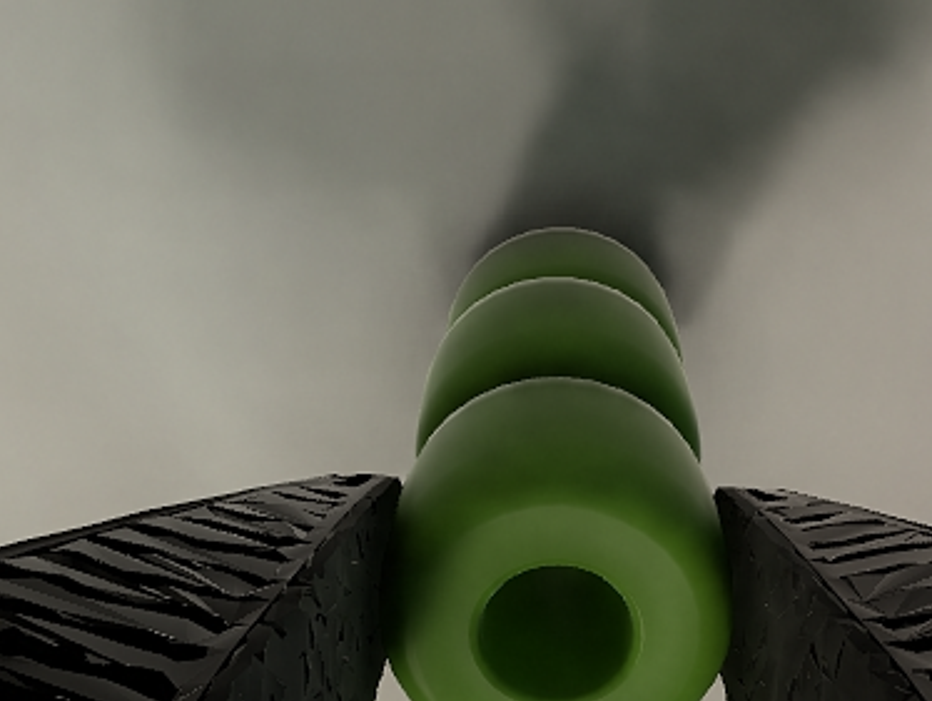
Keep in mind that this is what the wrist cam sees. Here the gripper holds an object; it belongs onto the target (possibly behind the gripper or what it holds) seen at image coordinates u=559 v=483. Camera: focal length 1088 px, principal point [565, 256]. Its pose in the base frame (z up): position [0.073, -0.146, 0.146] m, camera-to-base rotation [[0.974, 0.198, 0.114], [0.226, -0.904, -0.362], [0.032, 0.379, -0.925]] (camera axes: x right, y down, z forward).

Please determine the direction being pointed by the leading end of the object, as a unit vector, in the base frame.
[0.04, -0.08, -1.00]

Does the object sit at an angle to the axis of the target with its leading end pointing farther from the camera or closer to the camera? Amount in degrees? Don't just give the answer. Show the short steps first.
Leading end at [556, 504]
10 mm back along its center line: [556, 567]
If it were straight, that would be at [559, 575]
The difference has a component of 8.6 px closer to the camera
At about 9.84 px/mm, that's 8.6 / 9.84 = 0.9 mm
Its tail end leans asin(0.9 / 10) = 5° that way, so its leading end points farther from the camera
=> 5 deg farther

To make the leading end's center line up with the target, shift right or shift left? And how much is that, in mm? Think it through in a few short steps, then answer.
Leading end at [556, 504], target at [559, 483]
Gap along the axis ≈ 2.6 mm
Pushed straight on, it lands at [555, 488]
Its miss has a component of 4.3 px left
Scale that way ≈ 10.67 px/mm
Offset = 4.3 / 10.67 = 0.4 mm
=> 0.4 mm right

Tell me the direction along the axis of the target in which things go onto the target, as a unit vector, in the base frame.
[0.00, 0.00, -1.00]

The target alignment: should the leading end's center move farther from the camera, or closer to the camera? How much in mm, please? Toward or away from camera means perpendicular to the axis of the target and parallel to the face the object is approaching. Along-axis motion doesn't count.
0.6 mm closer
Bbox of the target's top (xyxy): [423, 361, 697, 594]
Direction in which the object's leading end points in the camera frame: [-0.01, -0.30, 0.95]
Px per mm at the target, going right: 10.7
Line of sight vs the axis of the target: 34 deg
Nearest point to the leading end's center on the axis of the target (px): [560, 499]
